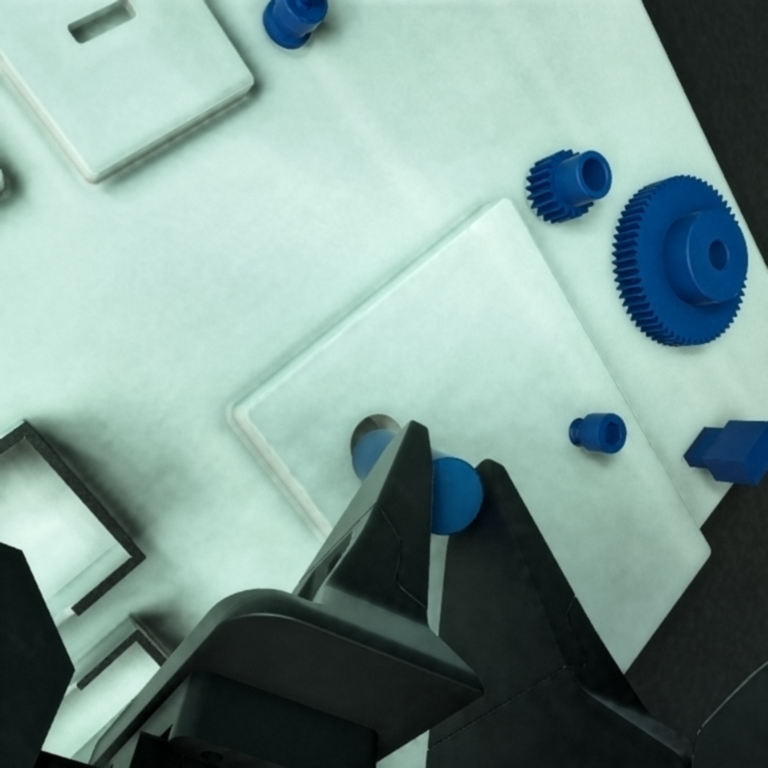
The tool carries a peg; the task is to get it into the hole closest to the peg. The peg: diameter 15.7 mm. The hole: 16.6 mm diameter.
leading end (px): [380, 458]
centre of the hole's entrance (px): [378, 445]
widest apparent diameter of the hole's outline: 62 px
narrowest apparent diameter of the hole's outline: 54 px
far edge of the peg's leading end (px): [408, 462]
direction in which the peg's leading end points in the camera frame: [-0.28, -0.05, 0.96]
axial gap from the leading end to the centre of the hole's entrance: 4 mm
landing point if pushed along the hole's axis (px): [372, 457]
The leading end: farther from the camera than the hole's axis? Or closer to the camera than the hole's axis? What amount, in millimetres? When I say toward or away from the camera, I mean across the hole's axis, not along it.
closer, 1 mm
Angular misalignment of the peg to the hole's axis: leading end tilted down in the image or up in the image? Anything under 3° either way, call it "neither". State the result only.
up
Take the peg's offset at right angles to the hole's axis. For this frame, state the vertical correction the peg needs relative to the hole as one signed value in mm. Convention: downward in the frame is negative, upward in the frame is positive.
+3 mm
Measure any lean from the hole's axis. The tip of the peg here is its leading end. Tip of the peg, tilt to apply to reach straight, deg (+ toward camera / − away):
12°
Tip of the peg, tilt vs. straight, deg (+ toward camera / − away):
-12°
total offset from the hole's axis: 4 mm
